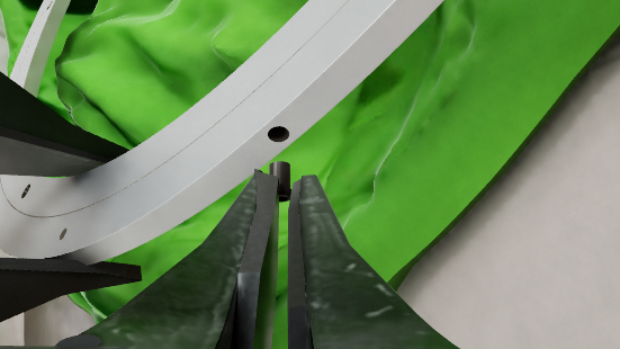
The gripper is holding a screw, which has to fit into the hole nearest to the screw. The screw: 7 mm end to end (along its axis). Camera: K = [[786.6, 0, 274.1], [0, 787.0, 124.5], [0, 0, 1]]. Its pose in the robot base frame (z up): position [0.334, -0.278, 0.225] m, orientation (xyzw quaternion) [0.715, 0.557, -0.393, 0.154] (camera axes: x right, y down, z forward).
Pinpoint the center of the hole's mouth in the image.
[278, 134]

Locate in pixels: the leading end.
[279, 165]

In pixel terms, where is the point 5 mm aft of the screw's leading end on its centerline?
[280, 188]

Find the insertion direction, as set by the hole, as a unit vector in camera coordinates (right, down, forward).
[-0.02, -0.67, 0.75]

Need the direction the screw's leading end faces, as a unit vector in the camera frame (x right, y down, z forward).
[-0.01, -0.90, 0.44]

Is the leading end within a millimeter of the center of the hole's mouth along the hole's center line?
No

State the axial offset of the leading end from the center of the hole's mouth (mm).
8 mm

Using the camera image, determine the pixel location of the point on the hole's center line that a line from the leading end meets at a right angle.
[279, 163]

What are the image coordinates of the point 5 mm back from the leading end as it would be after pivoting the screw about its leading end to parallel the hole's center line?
[280, 183]

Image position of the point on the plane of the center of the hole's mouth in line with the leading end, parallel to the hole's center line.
[278, 136]

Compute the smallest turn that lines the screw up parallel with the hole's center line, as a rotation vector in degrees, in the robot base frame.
[-1, -15, 17]

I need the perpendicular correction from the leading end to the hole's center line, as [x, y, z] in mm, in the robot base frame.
[-0.3, 0.4, 0.3]

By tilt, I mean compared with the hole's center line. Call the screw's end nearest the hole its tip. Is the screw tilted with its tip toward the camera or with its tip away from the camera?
It's tilted 22.3° with its tip toward the camera.

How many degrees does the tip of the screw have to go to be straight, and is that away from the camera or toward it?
22.3°, away from the camera

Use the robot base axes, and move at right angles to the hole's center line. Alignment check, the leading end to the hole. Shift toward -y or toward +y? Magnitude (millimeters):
0 mm

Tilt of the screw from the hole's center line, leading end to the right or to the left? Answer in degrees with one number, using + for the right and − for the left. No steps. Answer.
1.0

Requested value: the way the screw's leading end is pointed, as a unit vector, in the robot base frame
[-1.00, 0.00, -0.08]

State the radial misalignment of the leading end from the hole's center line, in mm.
1 mm
